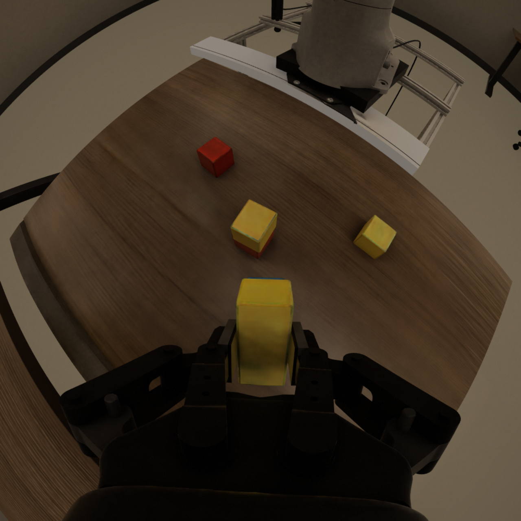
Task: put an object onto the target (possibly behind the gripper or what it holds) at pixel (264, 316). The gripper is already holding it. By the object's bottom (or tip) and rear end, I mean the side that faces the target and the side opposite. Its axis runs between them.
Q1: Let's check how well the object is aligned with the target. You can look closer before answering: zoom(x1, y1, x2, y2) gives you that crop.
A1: zoom(190, 230, 340, 380)
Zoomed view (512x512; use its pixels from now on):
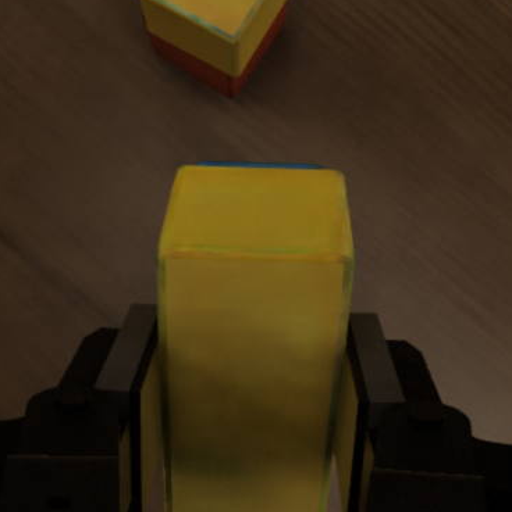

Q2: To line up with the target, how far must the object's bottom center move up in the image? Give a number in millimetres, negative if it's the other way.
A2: 4.5

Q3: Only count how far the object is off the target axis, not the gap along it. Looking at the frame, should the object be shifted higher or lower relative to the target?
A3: Higher

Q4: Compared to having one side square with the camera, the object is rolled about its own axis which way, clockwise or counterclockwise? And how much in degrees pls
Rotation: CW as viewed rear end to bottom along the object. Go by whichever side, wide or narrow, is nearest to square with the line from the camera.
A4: 0°

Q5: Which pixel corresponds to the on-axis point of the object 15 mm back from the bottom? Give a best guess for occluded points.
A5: (252, 359)

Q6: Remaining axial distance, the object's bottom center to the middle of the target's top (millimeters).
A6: Can't tell exactly from nearly end-on: about 21 to 41 mm. A side view would help.

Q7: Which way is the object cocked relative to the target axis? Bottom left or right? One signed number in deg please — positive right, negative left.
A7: 2

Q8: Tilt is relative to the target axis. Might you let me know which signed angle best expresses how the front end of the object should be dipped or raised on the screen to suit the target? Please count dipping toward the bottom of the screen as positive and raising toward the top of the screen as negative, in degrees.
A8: +36°

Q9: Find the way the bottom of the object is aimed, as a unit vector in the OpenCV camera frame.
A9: [0.04, -0.36, 0.93]

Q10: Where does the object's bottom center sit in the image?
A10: (254, 311)

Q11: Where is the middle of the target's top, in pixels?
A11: (254, 294)

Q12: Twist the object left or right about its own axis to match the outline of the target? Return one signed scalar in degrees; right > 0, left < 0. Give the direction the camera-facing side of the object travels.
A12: -1

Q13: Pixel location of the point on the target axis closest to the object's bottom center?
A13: (255, 288)
